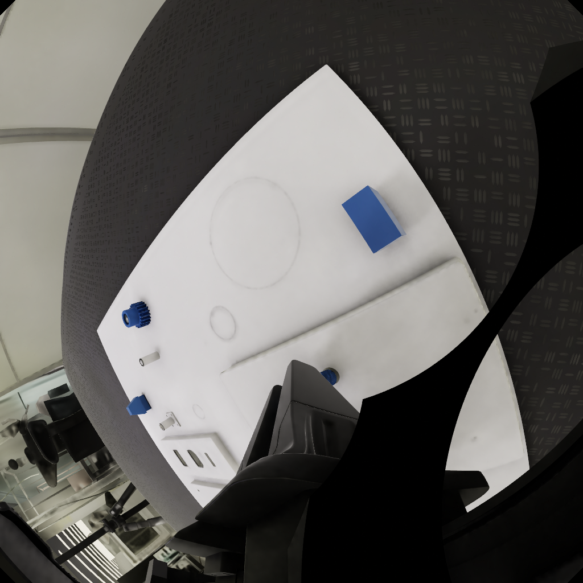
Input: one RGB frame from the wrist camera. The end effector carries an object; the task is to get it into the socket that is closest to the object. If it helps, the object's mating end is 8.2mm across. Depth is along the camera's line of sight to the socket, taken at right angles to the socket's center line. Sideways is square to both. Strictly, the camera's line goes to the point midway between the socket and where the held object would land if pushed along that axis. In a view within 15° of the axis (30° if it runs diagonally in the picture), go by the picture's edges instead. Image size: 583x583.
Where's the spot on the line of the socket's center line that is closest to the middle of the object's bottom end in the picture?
(329, 377)

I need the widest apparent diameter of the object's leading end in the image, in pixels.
17 px

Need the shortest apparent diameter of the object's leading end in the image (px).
14 px

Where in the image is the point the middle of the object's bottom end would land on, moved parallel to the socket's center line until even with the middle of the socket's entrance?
(330, 376)

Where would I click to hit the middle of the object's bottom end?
(329, 377)

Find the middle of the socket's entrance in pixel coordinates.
(330, 376)

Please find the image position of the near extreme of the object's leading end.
(334, 371)

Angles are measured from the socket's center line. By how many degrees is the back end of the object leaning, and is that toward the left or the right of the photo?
13.9°, toward the left.

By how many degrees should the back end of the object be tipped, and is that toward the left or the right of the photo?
13.9°, toward the right.

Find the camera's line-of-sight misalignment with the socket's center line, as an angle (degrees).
36.5°

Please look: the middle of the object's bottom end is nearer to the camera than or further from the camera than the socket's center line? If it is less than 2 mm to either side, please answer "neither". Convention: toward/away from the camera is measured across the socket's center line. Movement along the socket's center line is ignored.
neither

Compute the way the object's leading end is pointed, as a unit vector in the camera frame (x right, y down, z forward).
[0.60, 0.02, 0.80]

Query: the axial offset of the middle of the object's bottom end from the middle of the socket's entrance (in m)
0.0017 m

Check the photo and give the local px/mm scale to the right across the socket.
2.1

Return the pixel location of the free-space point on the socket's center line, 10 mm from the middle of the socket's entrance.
(322, 386)
